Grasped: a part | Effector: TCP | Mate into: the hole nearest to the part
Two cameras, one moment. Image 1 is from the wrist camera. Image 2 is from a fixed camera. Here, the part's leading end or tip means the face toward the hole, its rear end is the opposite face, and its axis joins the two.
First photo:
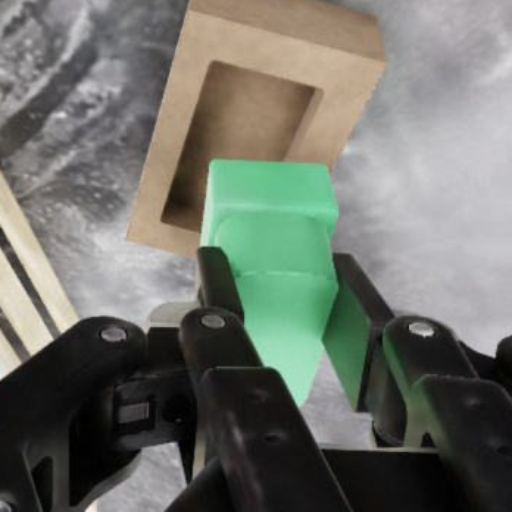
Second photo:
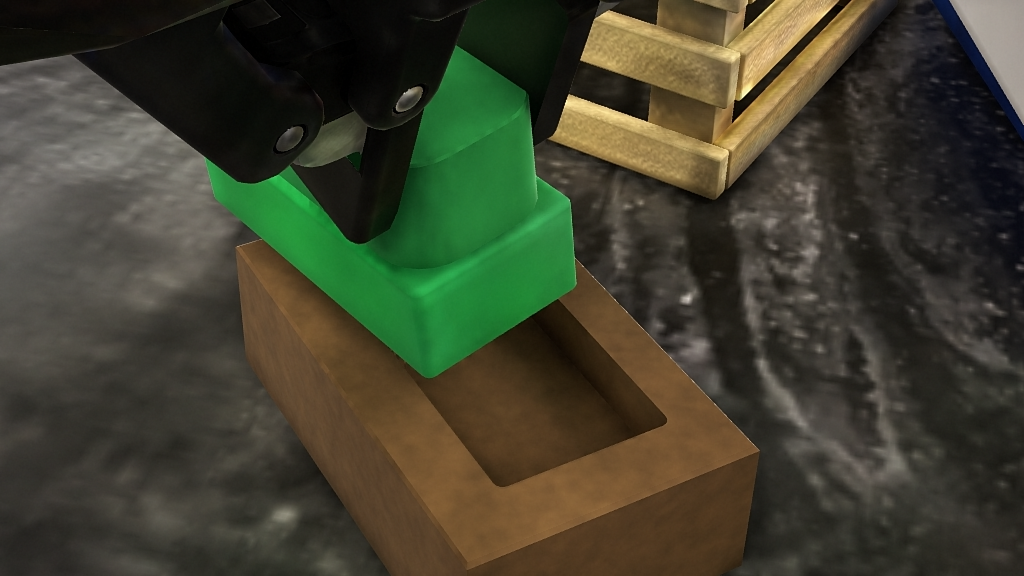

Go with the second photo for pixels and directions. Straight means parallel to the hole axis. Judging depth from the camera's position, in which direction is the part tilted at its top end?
Toward the camera's position
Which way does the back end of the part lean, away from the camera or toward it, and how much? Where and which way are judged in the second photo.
Toward the camera, 4 degrees.
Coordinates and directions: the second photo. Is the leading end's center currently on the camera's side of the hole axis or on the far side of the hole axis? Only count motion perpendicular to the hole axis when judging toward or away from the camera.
Far side
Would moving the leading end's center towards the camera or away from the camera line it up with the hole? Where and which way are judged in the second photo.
Towards
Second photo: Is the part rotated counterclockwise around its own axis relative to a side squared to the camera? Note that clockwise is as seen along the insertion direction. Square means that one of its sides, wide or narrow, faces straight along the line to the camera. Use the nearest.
Yes
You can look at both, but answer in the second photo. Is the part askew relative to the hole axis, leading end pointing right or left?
Right
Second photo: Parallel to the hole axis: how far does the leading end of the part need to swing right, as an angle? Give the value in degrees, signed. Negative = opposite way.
-6
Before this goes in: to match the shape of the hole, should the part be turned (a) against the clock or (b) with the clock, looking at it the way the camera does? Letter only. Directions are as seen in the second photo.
b
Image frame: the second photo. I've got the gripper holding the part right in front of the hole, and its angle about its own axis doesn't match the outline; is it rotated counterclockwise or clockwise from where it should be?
It's rotated 10° counterclockwise from where it should be.
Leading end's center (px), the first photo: [253, 242]
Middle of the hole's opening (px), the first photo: [234, 162]
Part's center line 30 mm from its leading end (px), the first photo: [263, 324]
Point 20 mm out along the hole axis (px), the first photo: [230, 206]
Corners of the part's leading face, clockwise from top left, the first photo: [210, 158], [327, 163], [288, 311], [192, 307]
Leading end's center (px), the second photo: [388, 238]
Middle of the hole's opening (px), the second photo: [489, 339]
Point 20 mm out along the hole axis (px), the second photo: [491, 247]
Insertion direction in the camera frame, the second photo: [-0.02, 0.78, 0.63]
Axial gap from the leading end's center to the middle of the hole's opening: 15.5 mm
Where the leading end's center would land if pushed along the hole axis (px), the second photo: [390, 309]
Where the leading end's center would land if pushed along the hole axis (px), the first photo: [255, 208]
